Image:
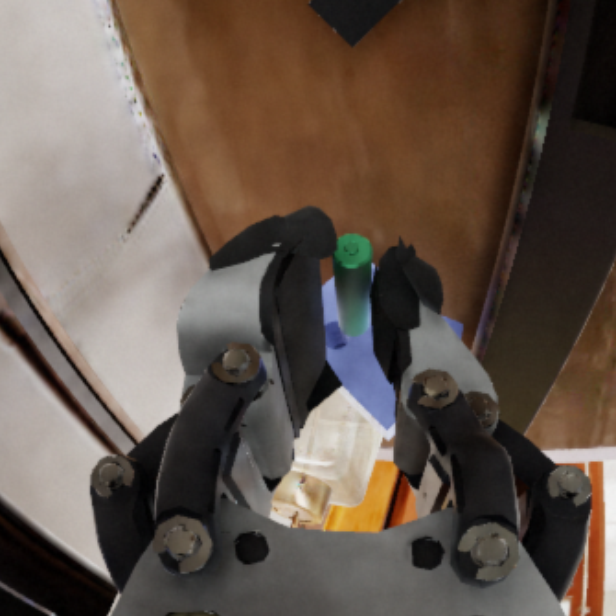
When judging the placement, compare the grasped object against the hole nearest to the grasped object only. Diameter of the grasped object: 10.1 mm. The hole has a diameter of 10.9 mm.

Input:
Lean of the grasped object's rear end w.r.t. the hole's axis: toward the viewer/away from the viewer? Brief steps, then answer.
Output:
If it were straight, the grasped object would be seen about 21° from end-on
It's seen about 24° from end-on
Its rear end leans 24 - 21 = 3° away from the viewer, so its leading end points toward the viewer
Answer: Away

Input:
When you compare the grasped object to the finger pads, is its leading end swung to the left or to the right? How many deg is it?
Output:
0 degrees

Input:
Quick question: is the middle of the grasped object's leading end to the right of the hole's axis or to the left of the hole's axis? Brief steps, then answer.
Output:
Leading end at (353,322), hole at (335,335)
Gap along the axis ≈ 18.3 mm
Pushed straight in, it lands at (358,340)
Its miss has a component of 20.1 px to the right
Scale that way ≈ 2.74 px/mm
Offset = 20.1 / 2.74 = 7.3 mm
Answer: Right

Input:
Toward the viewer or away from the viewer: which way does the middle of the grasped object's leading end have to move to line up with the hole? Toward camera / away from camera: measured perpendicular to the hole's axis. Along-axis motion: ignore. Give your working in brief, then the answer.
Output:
Leading end at (353,322), hole at (335,335)
Gap along the axis ≈ 18.3 mm
Pushed straight in, it lands at (358,340)
Its miss has a component of 11.3 px toward the viewer
Scale that way ≈ 2.58 px/mm
Offset = 11.3 / 2.58 = 4.4 mm
Answer: Away

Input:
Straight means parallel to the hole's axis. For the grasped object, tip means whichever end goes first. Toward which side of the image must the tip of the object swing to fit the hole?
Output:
Right

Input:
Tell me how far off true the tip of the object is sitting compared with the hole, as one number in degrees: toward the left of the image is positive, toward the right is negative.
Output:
5°
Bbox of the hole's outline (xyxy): [320, 321, 350, 349]
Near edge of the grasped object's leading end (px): (358,336)
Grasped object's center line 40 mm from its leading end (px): (352,257)
